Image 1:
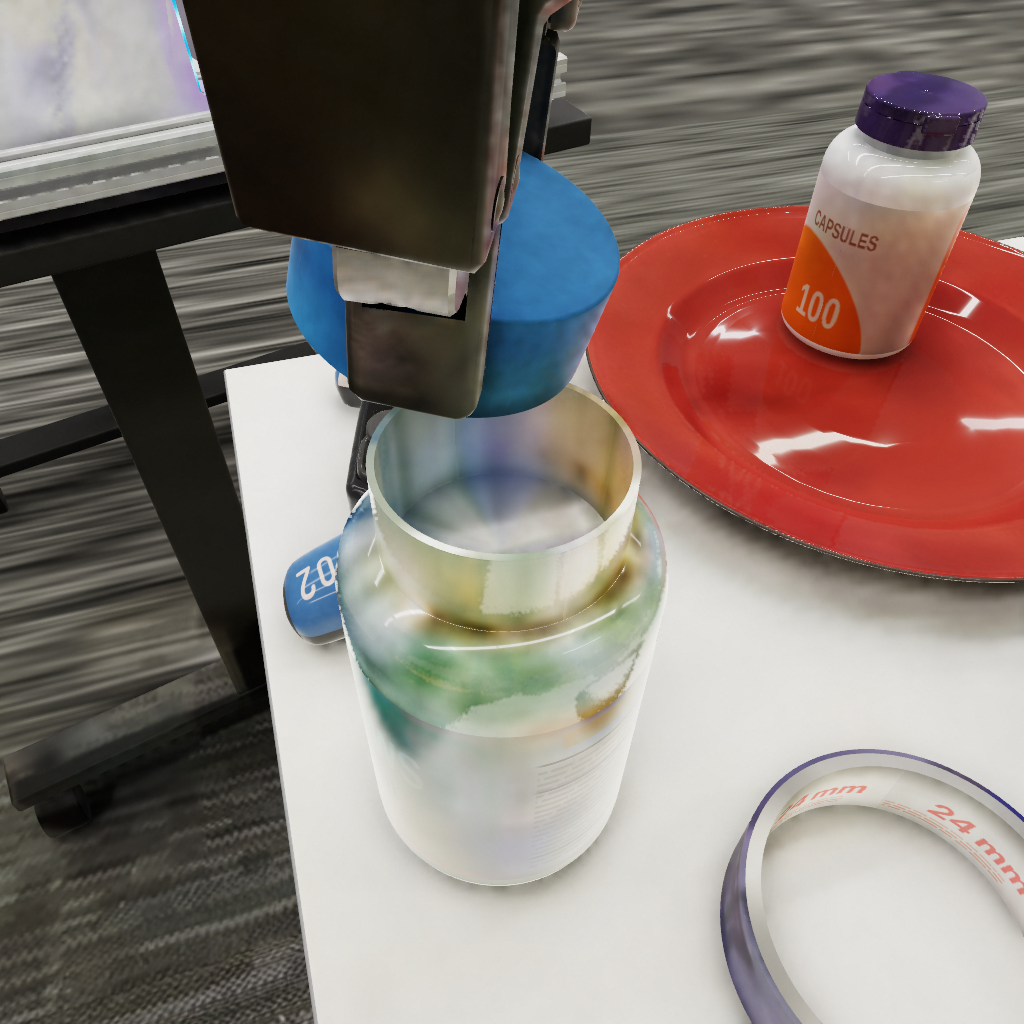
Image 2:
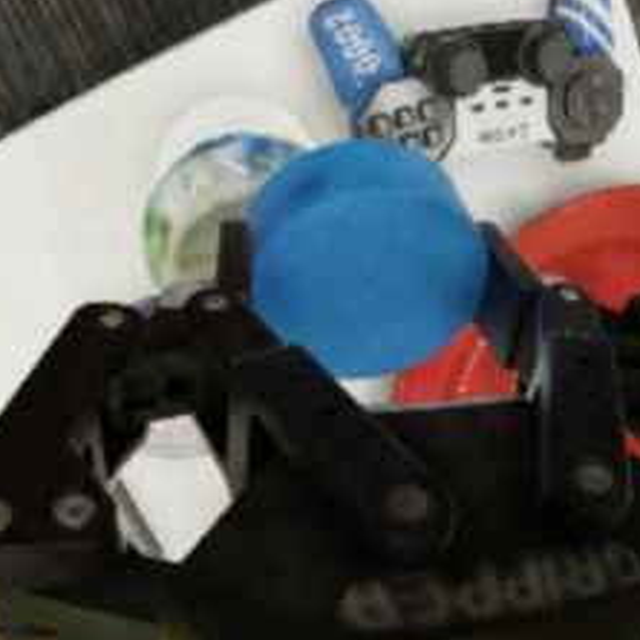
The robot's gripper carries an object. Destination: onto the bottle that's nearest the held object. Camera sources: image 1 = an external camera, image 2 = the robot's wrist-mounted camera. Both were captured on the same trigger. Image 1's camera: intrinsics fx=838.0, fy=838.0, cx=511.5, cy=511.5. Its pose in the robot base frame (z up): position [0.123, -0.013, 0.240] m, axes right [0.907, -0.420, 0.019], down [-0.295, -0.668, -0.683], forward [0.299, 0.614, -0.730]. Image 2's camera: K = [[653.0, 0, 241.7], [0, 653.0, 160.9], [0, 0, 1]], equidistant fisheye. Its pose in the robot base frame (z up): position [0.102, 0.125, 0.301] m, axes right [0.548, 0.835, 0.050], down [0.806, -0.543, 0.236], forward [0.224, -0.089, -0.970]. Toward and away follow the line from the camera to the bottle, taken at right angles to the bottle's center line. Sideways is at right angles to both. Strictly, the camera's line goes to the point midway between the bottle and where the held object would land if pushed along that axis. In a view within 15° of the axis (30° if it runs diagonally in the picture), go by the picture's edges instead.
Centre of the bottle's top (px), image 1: (503, 455)
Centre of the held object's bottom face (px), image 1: (440, 308)
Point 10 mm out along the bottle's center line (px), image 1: (504, 414)
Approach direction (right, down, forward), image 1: [-0.02, 0.68, 0.73]
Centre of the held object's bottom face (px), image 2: (354, 240)
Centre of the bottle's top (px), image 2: (255, 279)
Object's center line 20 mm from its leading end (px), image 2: (367, 290)
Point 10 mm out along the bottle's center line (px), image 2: (258, 294)
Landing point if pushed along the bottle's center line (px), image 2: (343, 222)
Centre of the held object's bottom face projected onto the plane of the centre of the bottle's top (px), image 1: (443, 367)

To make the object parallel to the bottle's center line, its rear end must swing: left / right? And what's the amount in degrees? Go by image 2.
Right, 7°

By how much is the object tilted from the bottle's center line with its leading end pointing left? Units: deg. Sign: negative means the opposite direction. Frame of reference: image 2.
-7

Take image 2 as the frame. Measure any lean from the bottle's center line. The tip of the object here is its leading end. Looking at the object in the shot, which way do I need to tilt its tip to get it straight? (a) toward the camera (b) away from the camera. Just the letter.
b

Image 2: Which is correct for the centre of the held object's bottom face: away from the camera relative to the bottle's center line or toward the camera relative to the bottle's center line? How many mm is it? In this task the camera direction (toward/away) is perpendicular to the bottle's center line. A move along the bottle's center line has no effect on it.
Toward, 7.4 mm

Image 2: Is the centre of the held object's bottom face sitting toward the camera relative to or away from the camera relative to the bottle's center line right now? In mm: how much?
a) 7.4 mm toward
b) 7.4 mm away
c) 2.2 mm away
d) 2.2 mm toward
a

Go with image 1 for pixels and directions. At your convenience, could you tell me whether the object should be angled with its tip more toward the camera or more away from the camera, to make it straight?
Toward

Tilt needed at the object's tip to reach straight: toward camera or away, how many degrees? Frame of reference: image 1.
Toward, 5°
